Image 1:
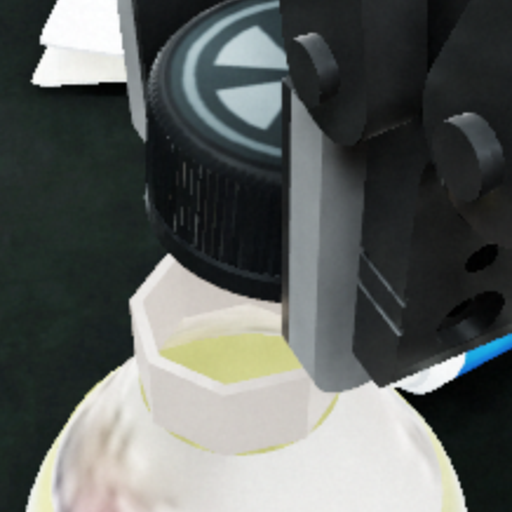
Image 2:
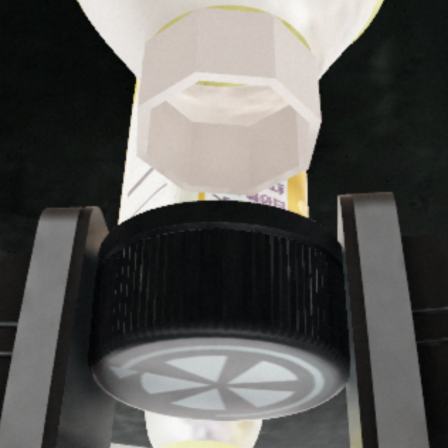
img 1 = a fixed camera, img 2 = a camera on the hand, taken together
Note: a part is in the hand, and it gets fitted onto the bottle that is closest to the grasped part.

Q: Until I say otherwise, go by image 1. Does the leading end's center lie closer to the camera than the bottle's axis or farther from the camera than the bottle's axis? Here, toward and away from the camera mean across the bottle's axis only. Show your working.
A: Image 1: leading end at [293, 196], bottle at [238, 307]
Image 2: leading end at [221, 266], bottle at [226, 139]
Let g be the gap along the axis, d the offset away from image 1's camera, and s the offset to the right in image 1
s ≈ 5.7 mm
In image 1 it looks 11.8 mm out along the axis: 0.64 g + 0.76 d - 0.02 s = 11.8
In image 2 it looks -0.2 mm across the axis (right is positive): 0.93 d - 0.37 s = -0.2
Solving: g = 16.2 mm, d = 2.1 mm
Answer: Farther
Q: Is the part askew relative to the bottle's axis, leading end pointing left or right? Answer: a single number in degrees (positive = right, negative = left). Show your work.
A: Leading end at [293, 196]
10 mm back along its center line: [303, 123]
If it were straight, that would be at [296, 126]
The difference has a component of 6.7 px right
At about 10.21 px/mm, that's 6.7 / 10.21 = 0.7 mm
Its back end leans asin(0.7 / 10) = 4° that way, so its leading end points left
Answer: -4
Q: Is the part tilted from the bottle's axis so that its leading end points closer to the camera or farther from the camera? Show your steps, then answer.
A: Leading end at [293, 196]
10 mm back along its center line: [303, 123]
If it were straight, that would be at [296, 126]
The difference has a component of 2.2 px farther from the camera
At about 6.74 px/mm, that's 2.2 / 6.74 = 0.3 mm
Its back end leans asin(0.3 / 10) = 2° that way, so its leading end points closer to the camera
Answer: Closer
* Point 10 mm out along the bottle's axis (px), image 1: [238, 250]
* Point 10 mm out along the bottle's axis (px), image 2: [225, 199]
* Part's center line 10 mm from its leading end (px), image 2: [220, 338]
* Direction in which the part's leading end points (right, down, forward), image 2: [0.01, -0.80, 0.61]
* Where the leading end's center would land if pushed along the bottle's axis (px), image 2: [224, 168]
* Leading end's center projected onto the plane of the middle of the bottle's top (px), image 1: [288, 294]
